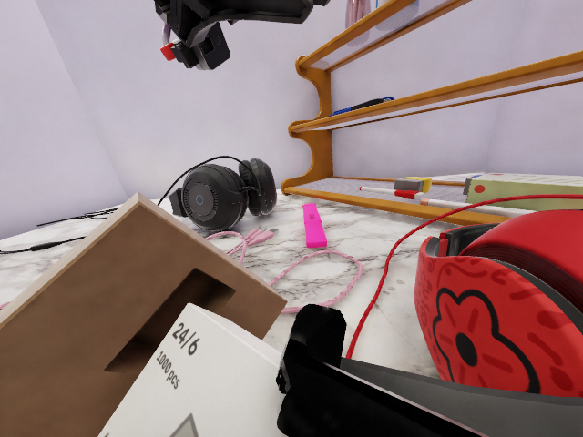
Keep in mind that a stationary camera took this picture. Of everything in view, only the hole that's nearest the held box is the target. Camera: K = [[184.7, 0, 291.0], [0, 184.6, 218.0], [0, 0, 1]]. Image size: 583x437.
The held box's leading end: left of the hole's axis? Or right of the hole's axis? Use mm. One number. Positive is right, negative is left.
-4
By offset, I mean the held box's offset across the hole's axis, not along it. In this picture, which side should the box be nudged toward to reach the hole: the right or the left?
It should be nudged toward the right.
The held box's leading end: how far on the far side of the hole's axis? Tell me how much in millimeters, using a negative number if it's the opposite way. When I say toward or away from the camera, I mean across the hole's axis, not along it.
0
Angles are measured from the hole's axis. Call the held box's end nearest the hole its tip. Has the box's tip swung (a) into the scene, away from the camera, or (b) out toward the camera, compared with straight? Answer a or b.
a
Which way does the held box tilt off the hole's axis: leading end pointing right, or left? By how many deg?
12 degrees left
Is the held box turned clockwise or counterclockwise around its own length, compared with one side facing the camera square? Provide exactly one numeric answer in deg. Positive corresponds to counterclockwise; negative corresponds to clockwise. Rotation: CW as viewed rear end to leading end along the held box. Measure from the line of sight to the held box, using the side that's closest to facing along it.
+27
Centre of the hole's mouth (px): [181, 323]
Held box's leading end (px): [174, 370]
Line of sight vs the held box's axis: 38 degrees
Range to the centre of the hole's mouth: 8.0 cm
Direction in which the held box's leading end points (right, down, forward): [-0.77, 0.00, 0.64]
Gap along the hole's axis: 15 mm
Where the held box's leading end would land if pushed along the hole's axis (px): [166, 331]
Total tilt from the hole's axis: 16 degrees
